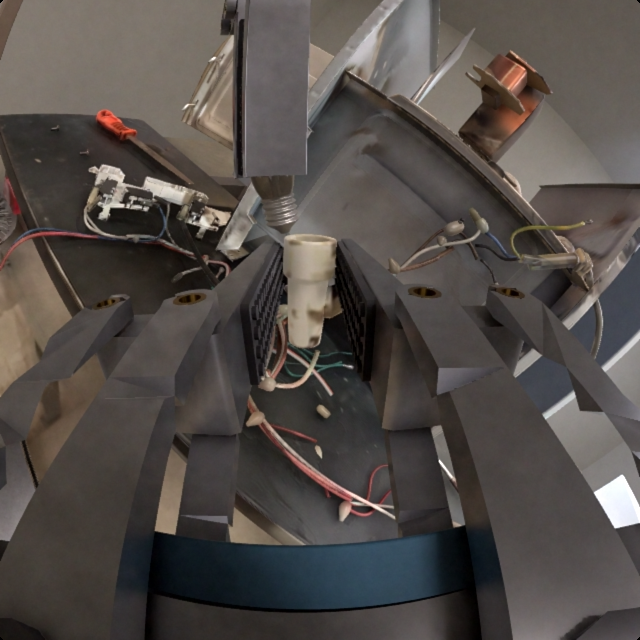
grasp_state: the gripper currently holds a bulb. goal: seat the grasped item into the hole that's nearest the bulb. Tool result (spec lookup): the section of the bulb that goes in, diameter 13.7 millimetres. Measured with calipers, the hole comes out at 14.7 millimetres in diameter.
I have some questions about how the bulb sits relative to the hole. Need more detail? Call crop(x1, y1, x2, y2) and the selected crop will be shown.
crop(200, 150, 340, 290)
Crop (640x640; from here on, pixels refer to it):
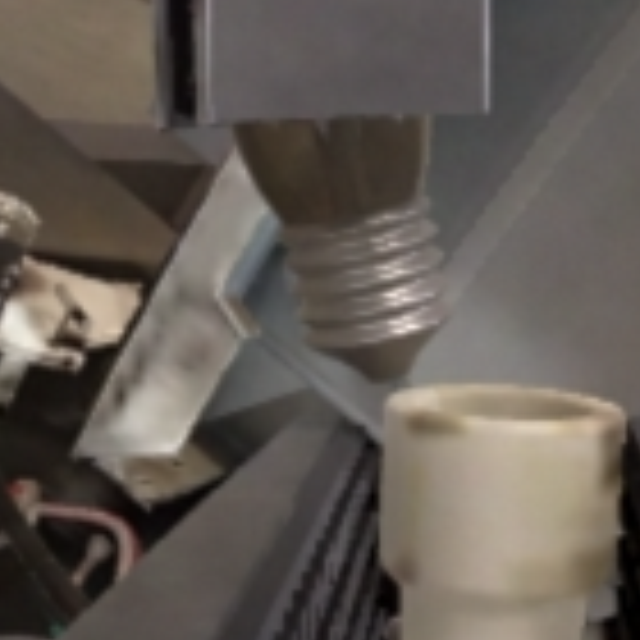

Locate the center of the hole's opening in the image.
[505, 402]

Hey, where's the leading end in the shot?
[390, 378]

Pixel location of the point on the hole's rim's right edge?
[591, 407]

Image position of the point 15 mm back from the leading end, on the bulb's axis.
[353, 217]

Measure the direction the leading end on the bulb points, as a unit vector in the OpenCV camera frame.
[0.18, 0.84, 0.51]

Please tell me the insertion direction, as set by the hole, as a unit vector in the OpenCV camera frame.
[-0.07, 0.91, 0.42]

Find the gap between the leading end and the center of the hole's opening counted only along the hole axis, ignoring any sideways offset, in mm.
1.6

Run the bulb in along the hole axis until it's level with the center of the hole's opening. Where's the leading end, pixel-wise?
[389, 395]

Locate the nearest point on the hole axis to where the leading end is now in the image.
[506, 385]

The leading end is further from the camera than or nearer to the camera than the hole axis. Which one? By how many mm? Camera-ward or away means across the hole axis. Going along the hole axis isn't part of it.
Hard to tell from this view: somewhere between 2.0 mm nearer and 8.0 mm further. A closer look or another angle would help.

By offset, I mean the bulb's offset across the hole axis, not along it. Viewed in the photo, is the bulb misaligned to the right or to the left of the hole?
Left

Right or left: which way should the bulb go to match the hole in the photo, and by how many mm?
Right, 10.4 mm
